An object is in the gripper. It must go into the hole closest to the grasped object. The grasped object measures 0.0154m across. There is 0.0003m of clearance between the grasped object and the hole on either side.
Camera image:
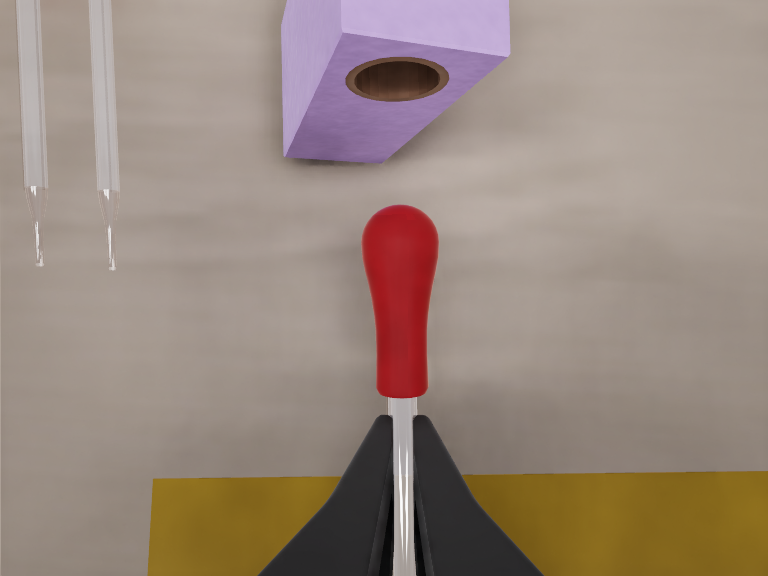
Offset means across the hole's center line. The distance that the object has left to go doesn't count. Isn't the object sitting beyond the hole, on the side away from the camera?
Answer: Yes
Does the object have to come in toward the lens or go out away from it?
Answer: in
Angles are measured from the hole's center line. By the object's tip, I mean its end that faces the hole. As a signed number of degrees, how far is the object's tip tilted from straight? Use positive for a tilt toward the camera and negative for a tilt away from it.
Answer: +6.7°
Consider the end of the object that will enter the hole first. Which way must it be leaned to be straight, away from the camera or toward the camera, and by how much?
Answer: Away from the camera, 6.7°
